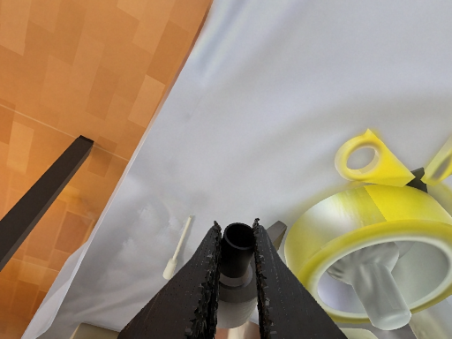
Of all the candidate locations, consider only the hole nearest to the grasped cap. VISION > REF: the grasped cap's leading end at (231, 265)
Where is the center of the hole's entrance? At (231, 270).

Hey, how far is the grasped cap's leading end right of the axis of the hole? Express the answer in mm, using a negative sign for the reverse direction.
-0.7
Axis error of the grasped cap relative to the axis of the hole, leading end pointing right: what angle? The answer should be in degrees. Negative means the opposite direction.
-2
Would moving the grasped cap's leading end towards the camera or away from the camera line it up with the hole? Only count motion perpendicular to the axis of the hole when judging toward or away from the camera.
towards
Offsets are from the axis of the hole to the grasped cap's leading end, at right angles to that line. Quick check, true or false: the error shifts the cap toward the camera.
False
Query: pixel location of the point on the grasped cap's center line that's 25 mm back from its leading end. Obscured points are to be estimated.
(240, 235)
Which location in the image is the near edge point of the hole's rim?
(227, 285)
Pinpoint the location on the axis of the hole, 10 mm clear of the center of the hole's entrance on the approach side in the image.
(234, 259)
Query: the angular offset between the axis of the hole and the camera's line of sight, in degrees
36°
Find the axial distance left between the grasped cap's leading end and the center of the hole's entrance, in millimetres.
1.8 mm
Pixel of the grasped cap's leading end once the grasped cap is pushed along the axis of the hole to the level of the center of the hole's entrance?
(231, 267)
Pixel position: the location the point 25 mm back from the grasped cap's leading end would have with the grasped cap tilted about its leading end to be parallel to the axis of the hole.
(239, 235)
